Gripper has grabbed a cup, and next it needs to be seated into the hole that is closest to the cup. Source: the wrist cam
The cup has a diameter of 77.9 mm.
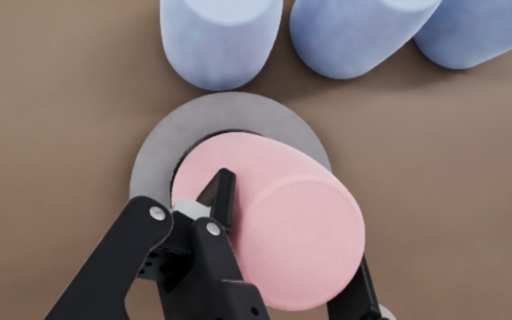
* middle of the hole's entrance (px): (235, 194)
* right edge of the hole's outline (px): (299, 193)
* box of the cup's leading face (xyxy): [171, 132, 296, 258]
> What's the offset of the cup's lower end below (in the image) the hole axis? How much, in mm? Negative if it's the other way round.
0.6
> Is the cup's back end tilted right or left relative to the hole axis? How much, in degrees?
8.7° right
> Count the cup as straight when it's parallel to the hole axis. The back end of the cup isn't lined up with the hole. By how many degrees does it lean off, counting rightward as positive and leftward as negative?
+8.7°
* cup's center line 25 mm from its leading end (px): (247, 203)
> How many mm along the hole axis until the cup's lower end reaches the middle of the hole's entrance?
Unclear when looking along the axis: roughly 0 to 23 mm. A look from the side would help.
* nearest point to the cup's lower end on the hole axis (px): (237, 195)
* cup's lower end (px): (236, 196)
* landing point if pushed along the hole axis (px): (234, 194)
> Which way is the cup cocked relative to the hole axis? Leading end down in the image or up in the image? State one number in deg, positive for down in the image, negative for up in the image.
-6.5
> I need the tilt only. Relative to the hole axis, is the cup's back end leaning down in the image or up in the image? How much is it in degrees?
6.5° down
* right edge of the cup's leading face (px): (296, 194)
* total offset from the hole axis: 0.9 mm
